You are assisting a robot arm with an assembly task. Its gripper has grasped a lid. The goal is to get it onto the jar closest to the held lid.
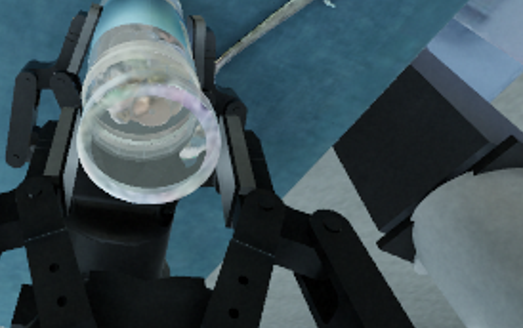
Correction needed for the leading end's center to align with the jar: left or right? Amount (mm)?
2.2 mm left
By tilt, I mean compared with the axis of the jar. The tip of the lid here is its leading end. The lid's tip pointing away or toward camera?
away
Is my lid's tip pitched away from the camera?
Yes.
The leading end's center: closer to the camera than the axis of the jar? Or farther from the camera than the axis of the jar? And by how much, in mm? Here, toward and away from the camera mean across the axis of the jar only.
2.8 mm closer
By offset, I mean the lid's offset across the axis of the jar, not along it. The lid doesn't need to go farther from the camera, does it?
Yes, it does.
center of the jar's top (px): [142, 116]
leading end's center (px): [148, 132]
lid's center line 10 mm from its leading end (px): [148, 146]
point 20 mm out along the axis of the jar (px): [143, 147]
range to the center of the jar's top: 19.5 cm
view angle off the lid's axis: 31°
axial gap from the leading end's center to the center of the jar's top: 14.3 mm
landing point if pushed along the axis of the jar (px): [147, 111]
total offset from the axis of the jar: 3.5 mm
